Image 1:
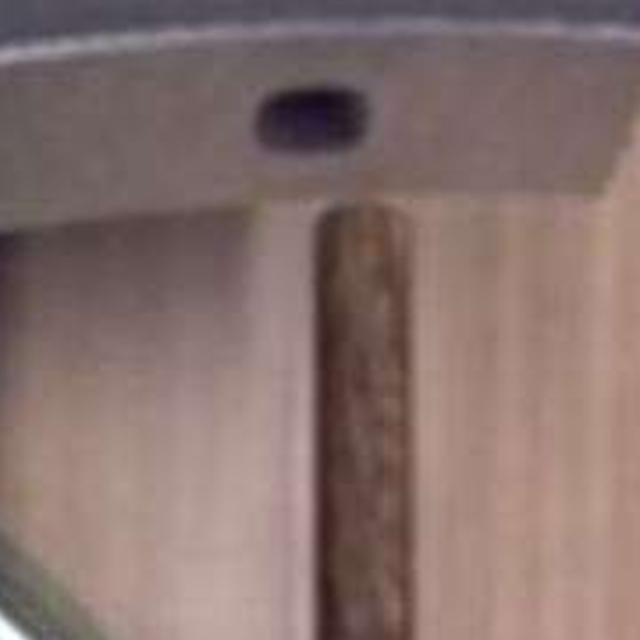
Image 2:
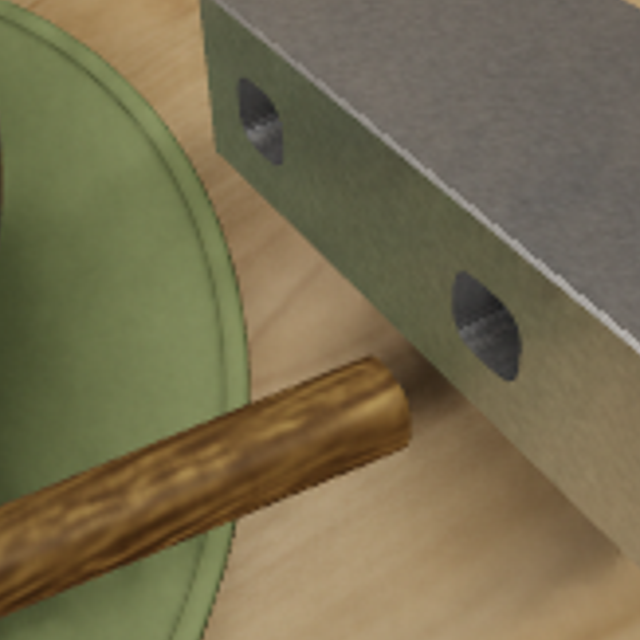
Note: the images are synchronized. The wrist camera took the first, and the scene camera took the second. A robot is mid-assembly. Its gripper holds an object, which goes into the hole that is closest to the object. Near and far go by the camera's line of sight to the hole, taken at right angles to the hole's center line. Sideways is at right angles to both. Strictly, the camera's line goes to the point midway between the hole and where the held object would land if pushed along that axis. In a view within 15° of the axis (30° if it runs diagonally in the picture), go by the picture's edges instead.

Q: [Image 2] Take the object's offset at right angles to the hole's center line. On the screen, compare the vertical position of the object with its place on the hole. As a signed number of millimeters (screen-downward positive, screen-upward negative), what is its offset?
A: +1.7 mm
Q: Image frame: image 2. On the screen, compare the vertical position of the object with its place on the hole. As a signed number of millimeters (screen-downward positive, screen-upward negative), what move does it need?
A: -1.7 mm
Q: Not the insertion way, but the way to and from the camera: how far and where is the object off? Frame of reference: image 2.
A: 1.6 mm too close to the camera
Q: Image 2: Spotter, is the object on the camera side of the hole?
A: Yes
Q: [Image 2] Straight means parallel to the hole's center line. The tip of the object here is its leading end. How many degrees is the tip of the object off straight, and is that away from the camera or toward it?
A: 4.2°, toward the camera
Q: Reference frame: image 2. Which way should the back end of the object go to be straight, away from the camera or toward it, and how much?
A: Toward the camera, 4.2 degrees.
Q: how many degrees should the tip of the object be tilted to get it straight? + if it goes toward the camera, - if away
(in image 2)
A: -4.2°
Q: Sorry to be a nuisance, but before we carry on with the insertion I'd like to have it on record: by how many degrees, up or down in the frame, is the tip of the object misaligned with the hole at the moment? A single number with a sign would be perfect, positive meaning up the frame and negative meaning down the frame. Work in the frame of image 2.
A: -5.6°
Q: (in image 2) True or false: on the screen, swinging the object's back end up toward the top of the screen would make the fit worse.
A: True
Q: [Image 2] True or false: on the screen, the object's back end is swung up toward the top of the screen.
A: True
